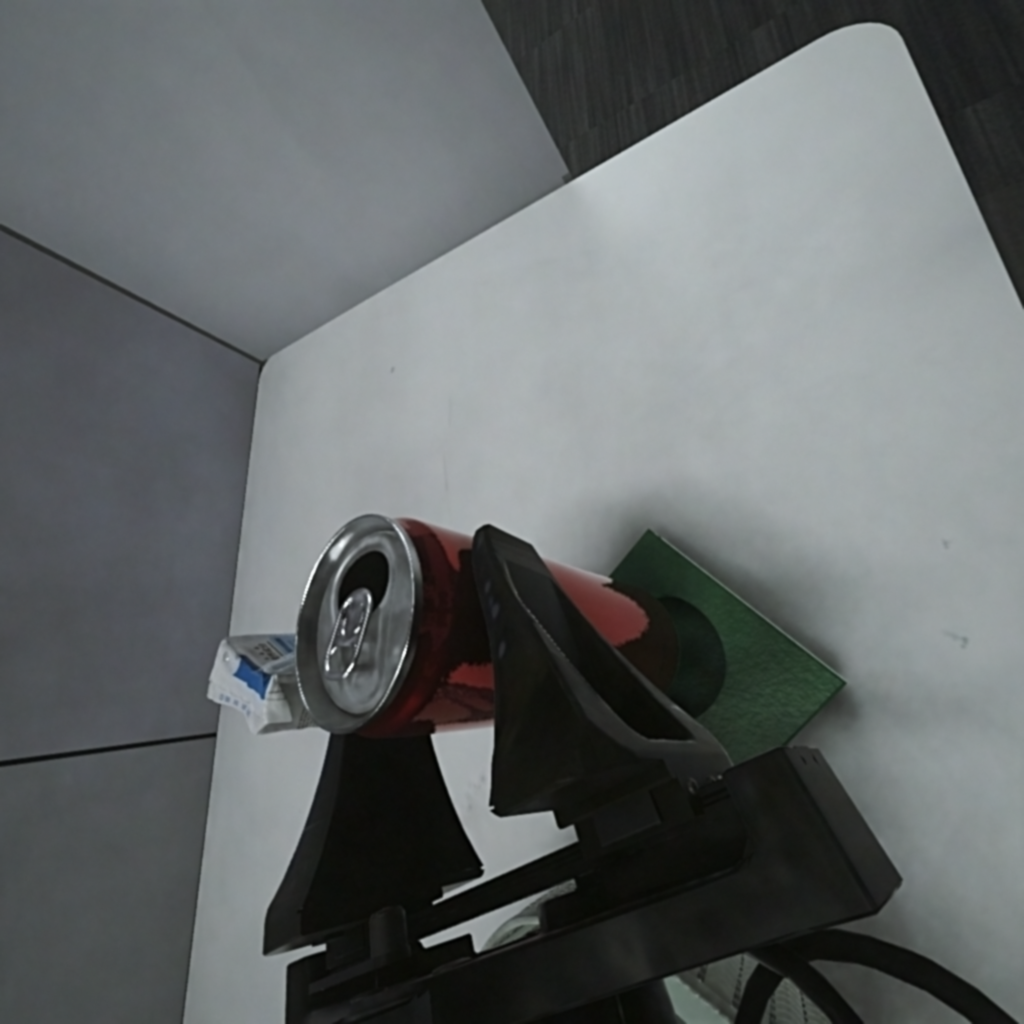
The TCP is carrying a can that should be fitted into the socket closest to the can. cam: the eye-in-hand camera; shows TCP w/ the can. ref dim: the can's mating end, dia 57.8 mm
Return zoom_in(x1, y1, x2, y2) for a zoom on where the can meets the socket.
zoom_in(350, 360, 880, 890)
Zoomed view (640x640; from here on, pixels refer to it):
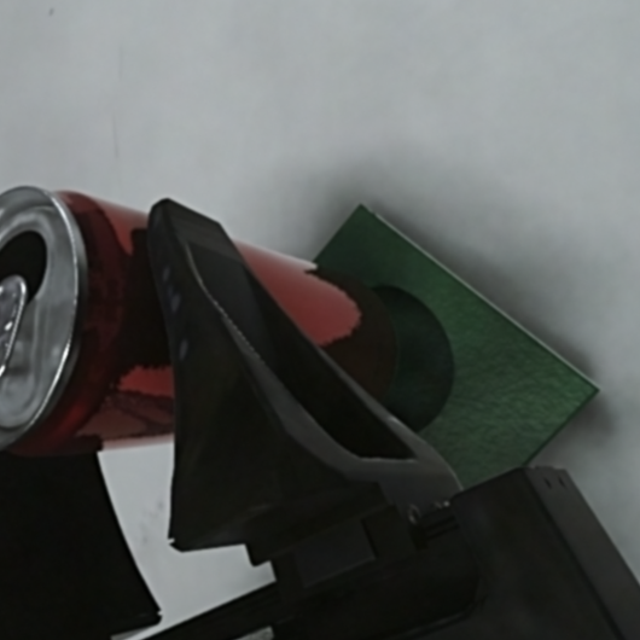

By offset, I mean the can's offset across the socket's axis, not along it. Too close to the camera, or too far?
Too far.

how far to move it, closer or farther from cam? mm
closer, 11.9 mm

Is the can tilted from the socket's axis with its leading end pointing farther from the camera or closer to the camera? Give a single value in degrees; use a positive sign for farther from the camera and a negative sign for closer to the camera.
-9

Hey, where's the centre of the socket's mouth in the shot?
(371, 358)

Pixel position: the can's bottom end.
(334, 347)

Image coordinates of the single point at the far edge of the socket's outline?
(299, 362)

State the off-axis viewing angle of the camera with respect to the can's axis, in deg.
28 degrees

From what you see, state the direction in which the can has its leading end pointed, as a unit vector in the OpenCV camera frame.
[0.66, 0.25, 0.71]

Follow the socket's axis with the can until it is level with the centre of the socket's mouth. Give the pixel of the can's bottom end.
(339, 346)

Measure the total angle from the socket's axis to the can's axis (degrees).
10 degrees
